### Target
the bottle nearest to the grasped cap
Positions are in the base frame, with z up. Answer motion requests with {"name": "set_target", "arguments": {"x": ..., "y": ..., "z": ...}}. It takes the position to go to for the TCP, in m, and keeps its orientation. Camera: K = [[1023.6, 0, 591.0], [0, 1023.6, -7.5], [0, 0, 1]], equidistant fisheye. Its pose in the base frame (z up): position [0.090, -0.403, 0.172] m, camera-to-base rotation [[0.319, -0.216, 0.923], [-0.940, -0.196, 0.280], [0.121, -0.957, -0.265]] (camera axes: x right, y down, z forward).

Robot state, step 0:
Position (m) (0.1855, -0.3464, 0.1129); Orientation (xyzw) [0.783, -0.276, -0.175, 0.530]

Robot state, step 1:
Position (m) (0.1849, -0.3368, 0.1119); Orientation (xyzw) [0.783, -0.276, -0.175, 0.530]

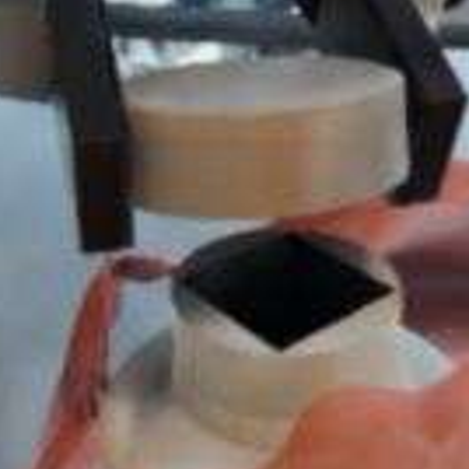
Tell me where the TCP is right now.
(0.1849, -0.3368, 0.1119)
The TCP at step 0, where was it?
(0.1855, -0.3464, 0.1129)
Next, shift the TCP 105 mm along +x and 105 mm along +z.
{"name": "set_target", "arguments": {"x": 0.2899, "y": -0.3368, "z": 0.2169}}
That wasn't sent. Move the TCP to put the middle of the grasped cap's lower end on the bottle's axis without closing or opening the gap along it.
{"name": "set_target", "arguments": {"x": 0.1815, "y": -0.3430, "z": 0.1119}}
